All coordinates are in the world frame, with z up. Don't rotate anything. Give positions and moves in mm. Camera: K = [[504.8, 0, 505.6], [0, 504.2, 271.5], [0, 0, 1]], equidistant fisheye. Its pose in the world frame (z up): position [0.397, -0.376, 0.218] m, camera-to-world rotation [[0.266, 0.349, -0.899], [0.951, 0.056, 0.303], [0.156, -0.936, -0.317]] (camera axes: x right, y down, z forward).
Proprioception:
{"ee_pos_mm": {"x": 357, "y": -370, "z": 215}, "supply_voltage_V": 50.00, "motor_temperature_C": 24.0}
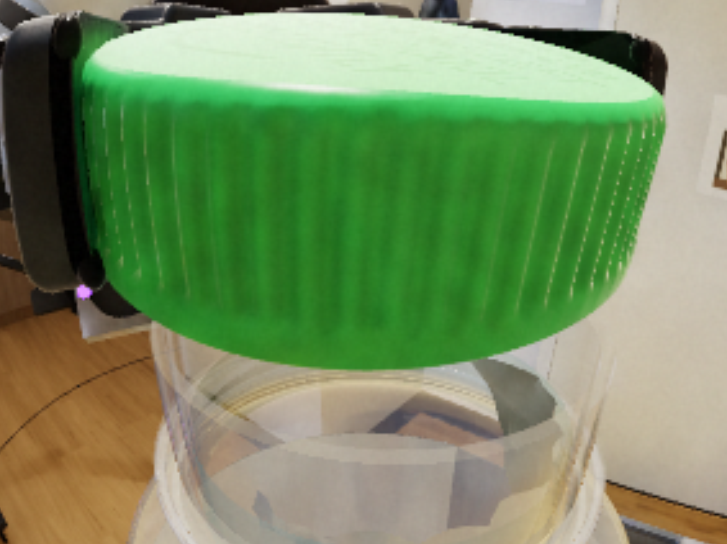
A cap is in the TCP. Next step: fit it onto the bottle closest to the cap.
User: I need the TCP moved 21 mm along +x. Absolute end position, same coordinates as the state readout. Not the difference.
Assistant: {"x": 378, "y": -370, "z": 215}
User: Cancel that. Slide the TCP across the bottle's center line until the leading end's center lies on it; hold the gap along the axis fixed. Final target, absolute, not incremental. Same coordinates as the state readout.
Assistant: {"x": 363, "y": -367, "z": 215}
